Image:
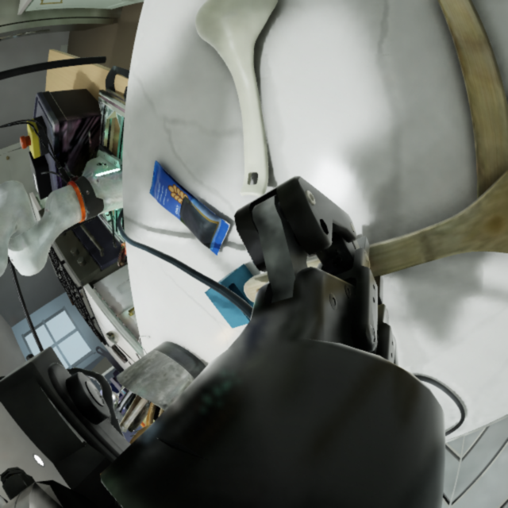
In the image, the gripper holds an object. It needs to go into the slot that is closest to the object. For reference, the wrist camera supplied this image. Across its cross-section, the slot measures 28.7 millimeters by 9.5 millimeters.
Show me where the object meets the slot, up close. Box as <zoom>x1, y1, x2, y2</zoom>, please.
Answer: <zoom>190, 250, 290, 350</zoom>
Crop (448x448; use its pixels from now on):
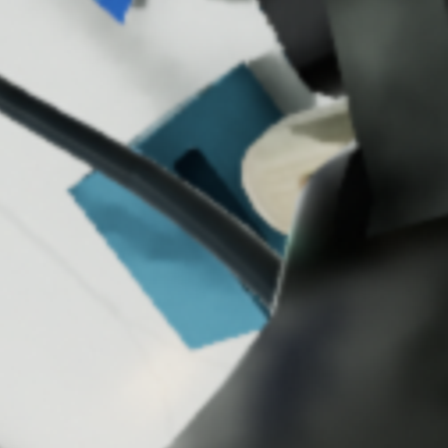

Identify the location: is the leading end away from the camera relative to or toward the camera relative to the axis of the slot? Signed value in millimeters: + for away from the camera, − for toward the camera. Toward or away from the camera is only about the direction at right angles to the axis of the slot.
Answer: 0

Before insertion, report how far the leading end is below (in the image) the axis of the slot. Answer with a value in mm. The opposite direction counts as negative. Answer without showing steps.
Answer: 1

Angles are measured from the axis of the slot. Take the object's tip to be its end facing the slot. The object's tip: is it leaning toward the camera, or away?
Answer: toward

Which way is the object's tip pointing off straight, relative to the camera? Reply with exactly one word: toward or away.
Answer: toward

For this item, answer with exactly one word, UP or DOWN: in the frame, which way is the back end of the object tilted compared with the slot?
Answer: DOWN

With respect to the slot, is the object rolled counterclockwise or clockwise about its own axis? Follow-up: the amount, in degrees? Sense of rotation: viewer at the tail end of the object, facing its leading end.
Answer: Clockwise, 2°

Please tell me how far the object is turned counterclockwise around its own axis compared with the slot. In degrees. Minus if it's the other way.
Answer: -2
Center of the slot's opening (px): [220, 205]
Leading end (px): [258, 190]
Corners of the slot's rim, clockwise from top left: [170, 165], [195, 144], [270, 242], [246, 266]
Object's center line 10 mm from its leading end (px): [290, 184]
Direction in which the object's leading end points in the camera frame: [-0.71, 0.25, 0.66]
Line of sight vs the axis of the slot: 37°
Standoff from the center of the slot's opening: 15 mm
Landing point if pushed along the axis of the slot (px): [221, 209]
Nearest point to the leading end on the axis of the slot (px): [257, 186]
